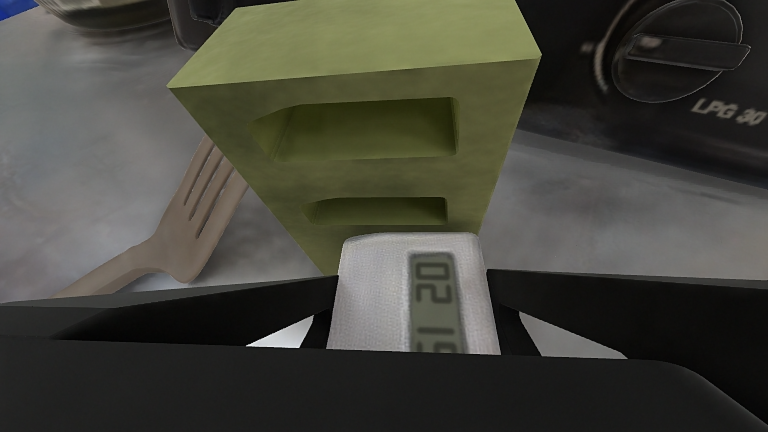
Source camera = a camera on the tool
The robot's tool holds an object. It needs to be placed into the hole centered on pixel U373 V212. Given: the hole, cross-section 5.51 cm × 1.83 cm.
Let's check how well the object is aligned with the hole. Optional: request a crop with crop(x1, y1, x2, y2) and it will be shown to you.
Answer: crop(220, 72, 580, 432)
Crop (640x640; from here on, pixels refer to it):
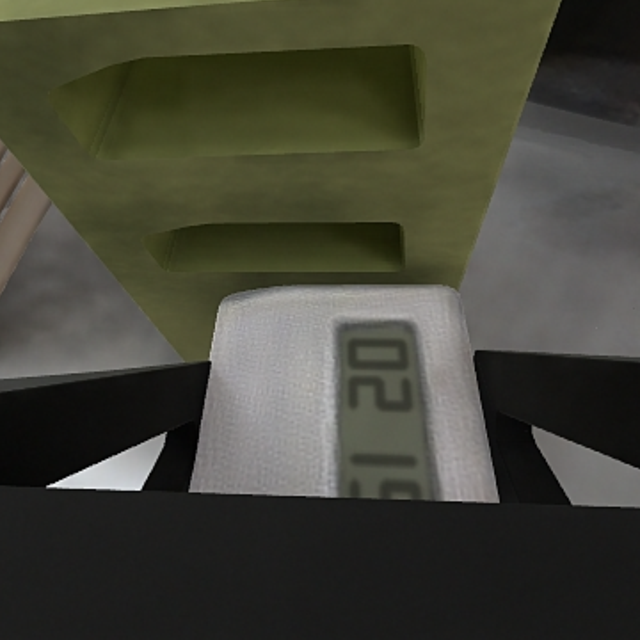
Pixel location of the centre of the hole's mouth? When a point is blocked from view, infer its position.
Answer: (272, 249)
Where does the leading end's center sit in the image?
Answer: (338, 301)
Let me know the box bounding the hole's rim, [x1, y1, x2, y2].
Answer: [142, 222, 405, 272]
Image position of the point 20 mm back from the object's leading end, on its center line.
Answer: (338, 385)
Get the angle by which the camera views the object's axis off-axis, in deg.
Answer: 57.6
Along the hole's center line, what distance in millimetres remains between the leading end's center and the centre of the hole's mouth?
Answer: 3.5 mm
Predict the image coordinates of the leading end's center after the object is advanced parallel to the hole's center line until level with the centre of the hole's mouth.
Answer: (338, 288)
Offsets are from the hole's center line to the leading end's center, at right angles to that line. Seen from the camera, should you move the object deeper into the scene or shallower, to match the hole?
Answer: Shallower
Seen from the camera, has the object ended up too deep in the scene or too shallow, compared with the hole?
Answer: Too deep
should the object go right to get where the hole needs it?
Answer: no
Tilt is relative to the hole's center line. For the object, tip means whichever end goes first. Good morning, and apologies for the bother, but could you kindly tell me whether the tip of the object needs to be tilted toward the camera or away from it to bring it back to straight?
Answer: Toward
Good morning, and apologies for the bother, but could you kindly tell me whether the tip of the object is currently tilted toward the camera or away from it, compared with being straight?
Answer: Away
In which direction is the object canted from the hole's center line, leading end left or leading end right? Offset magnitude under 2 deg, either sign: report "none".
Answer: none
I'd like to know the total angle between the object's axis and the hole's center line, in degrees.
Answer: 4.6
